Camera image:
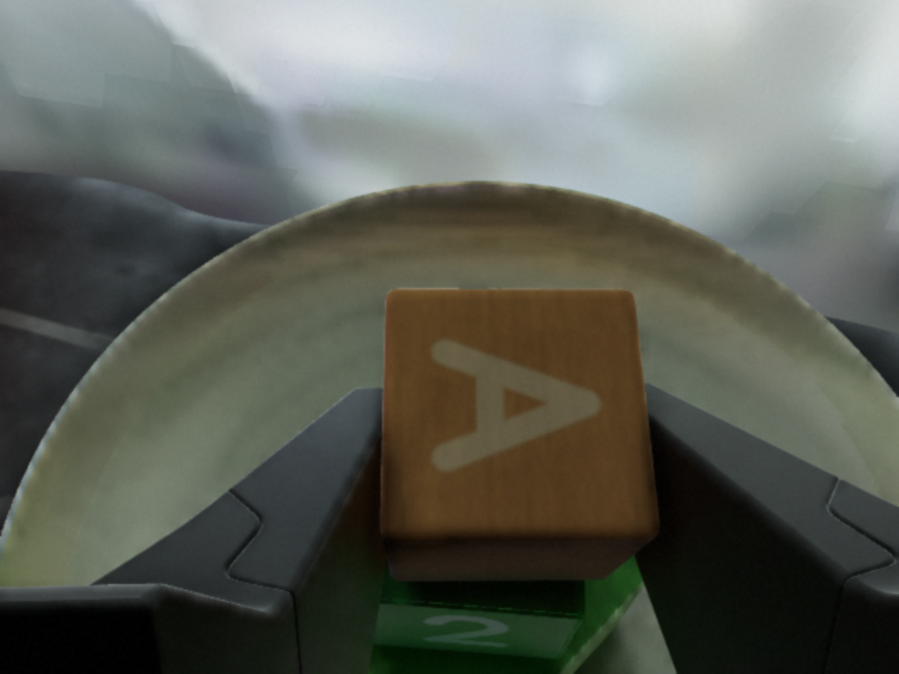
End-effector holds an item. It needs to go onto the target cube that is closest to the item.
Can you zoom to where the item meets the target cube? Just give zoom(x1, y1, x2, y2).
zoom(220, 114, 780, 674)
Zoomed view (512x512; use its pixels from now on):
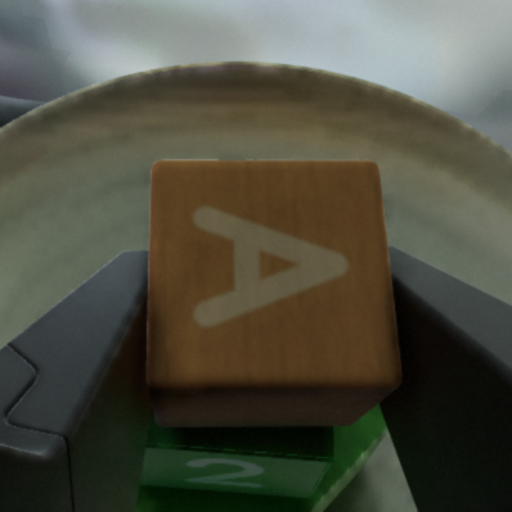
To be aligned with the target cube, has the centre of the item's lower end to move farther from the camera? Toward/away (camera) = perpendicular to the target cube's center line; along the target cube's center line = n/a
no
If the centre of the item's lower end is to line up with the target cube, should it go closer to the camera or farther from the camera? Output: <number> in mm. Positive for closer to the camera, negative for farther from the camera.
2.9
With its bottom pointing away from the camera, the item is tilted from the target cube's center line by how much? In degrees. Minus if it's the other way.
6.0
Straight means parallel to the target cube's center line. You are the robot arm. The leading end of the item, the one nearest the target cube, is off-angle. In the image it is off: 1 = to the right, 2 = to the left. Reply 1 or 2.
2
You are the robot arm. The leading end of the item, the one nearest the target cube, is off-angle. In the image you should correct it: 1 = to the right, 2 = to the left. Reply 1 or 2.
1
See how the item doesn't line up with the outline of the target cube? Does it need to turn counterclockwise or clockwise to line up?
clockwise
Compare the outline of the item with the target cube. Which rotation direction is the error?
Counterclockwise
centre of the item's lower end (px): [252, 329]
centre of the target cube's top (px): [233, 351]
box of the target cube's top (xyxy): [119, 254, 334, 463]
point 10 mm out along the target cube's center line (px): [235, 327]
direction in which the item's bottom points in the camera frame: [-0.03, 0.41, 0.91]
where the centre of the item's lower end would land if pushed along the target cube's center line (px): [251, 336]
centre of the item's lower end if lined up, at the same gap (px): [233, 345]
